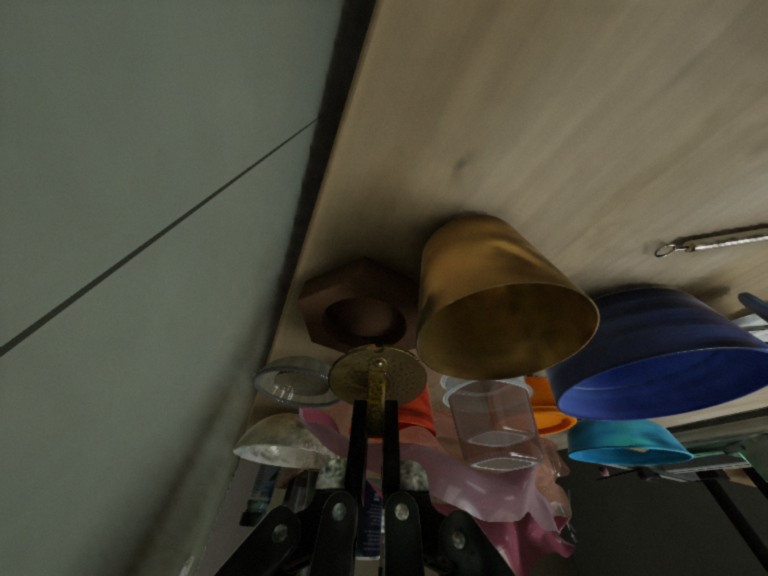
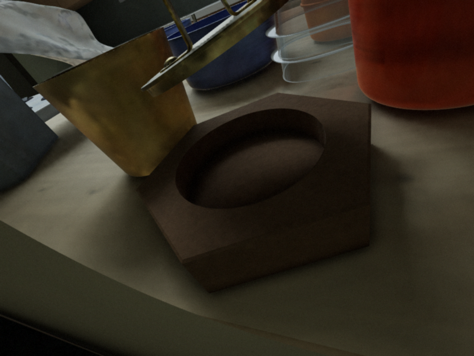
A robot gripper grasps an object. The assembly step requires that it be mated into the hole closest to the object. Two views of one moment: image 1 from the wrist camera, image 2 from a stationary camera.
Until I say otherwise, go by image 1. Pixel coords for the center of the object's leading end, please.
(378, 376)

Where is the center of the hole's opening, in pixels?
(364, 326)

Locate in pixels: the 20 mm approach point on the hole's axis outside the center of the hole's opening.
(361, 351)

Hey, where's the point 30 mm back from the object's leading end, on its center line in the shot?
(379, 427)

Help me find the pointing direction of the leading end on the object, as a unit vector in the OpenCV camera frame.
[-0.04, -0.54, 0.84]

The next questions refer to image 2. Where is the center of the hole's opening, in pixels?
(245, 148)

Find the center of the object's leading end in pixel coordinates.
(219, 45)

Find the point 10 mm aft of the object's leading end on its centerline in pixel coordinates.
(201, 14)

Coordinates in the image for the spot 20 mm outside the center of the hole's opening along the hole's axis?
(227, 100)

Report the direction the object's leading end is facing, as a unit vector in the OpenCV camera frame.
[0.52, 0.69, 0.50]

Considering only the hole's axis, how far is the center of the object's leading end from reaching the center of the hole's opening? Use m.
0.0343 m

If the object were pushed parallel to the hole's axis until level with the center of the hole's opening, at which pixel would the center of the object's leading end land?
(249, 131)

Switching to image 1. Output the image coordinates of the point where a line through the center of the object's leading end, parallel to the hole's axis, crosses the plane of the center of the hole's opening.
(380, 330)

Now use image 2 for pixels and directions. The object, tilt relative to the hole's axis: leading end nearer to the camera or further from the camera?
Nearer

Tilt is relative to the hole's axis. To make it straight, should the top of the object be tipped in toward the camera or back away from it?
It should be tipped 5 degrees in toward the camera.

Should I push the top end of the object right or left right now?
Right

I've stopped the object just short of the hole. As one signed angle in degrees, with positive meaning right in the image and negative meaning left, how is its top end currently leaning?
-12°

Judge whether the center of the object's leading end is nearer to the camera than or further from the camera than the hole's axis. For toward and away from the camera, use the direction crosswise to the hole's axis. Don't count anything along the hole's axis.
Further

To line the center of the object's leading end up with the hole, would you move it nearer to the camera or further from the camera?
Nearer

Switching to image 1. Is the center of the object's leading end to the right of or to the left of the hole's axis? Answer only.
Right

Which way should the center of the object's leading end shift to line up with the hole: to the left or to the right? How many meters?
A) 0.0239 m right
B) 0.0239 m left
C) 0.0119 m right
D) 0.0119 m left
D
